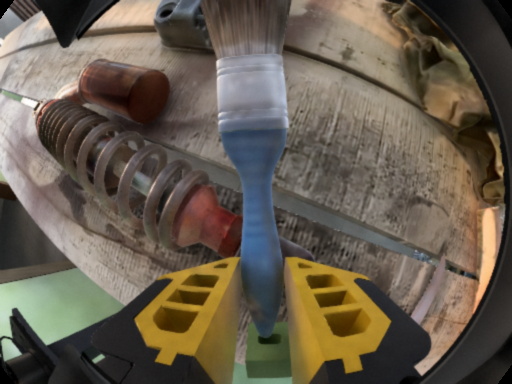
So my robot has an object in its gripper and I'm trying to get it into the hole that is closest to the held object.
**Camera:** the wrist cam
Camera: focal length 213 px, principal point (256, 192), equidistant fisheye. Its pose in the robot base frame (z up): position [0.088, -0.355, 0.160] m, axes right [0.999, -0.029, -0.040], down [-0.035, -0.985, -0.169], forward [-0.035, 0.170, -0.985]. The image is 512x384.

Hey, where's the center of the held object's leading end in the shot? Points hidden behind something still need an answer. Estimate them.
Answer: (265, 336)
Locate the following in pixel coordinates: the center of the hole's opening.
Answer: (270, 338)
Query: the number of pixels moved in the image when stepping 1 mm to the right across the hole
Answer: 1.8
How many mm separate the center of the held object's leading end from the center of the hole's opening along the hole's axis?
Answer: 4.7 mm
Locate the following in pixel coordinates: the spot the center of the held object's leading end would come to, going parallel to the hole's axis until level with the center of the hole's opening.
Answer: (265, 341)
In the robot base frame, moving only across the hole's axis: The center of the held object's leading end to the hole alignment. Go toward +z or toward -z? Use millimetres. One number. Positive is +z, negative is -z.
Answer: -1.9
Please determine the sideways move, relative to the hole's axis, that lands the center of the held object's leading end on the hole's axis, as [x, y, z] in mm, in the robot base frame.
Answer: [2.4, 0.7, -1.9]
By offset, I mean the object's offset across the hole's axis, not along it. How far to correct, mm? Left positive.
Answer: -2.4 mm
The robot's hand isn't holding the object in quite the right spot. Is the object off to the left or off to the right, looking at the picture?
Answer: It's off to the left.
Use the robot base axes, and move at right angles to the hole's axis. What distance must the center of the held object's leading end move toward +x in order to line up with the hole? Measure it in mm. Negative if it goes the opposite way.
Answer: 2.4
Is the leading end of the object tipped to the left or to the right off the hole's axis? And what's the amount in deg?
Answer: Right, 1°
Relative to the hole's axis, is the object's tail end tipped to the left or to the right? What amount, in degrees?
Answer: Left, 1°
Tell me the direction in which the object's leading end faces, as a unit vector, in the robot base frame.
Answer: [0.02, -0.95, -0.30]
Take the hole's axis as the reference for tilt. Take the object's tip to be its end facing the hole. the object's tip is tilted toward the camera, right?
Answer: yes
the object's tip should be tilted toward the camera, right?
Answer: no
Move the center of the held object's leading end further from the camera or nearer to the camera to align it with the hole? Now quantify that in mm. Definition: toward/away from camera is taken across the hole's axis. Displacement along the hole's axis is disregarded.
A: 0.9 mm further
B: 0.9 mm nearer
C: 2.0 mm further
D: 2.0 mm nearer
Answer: C
